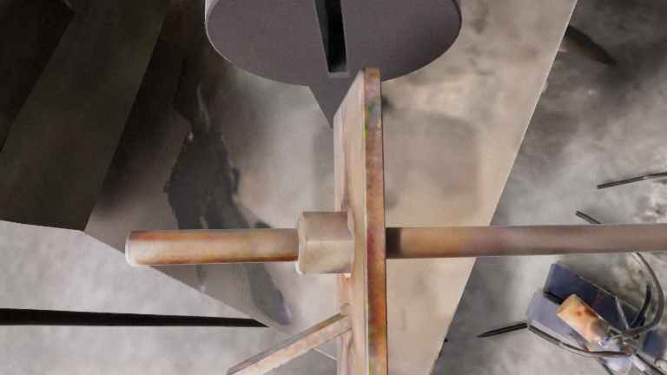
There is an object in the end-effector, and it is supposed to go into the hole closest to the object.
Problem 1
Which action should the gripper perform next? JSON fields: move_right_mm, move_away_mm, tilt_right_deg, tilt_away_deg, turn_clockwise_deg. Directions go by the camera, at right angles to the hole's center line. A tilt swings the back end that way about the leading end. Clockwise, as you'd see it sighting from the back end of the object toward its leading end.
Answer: {"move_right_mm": -6.3, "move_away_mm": -5.8, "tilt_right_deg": 0, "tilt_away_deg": -2, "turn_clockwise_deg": -13}
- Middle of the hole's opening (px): x=333, y=40
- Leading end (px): x=353, y=94
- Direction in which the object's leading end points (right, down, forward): [-0.02, -0.99, 0.15]
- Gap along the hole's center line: 17.1 mm
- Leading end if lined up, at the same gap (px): x=334, y=88
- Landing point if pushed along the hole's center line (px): x=352, y=47
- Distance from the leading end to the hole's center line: 8.6 mm
